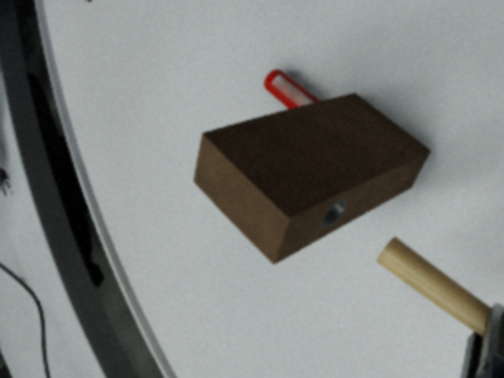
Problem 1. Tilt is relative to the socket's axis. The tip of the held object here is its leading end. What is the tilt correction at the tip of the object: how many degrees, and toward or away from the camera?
6.4° away from the camera

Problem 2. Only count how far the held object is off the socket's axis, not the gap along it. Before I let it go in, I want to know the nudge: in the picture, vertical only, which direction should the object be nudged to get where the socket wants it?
Down

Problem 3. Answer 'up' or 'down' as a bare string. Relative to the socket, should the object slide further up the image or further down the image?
down

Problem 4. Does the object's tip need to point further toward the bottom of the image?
No

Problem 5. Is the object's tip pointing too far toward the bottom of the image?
Yes

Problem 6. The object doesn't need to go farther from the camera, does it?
Yes, it does.

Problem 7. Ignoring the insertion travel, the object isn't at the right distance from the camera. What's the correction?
Move it farther from the camera.

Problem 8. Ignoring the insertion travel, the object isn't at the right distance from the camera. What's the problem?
It's too close to the camera.
